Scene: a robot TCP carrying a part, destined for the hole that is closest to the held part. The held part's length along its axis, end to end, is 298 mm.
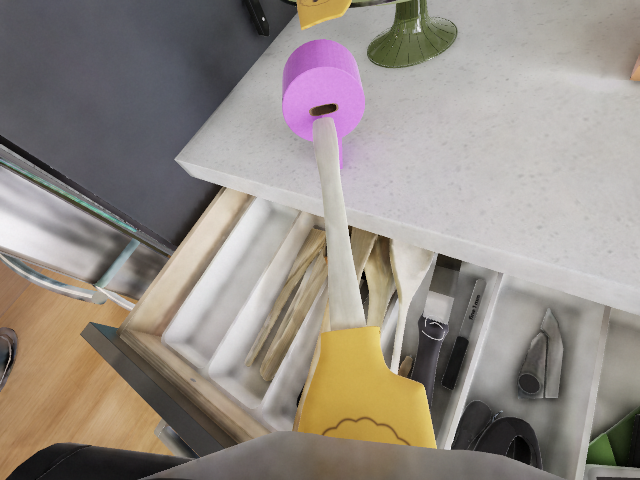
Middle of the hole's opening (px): (323, 109)
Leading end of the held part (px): (322, 119)
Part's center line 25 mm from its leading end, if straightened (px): (324, 138)
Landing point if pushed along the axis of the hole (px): (322, 112)
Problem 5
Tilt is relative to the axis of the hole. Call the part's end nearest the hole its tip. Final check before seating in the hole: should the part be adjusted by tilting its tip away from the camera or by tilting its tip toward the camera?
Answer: It should be adjusted by tilting its tip 3° toward the camera.
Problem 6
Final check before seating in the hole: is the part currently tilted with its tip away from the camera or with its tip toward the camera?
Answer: It is tilted with its tip 3° away from the camera.
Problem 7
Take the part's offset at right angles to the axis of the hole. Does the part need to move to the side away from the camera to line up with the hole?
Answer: No
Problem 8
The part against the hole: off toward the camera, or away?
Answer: away
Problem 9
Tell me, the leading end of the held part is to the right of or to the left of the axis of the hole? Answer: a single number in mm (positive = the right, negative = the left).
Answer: -1.8
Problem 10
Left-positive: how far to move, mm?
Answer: -1.8 mm
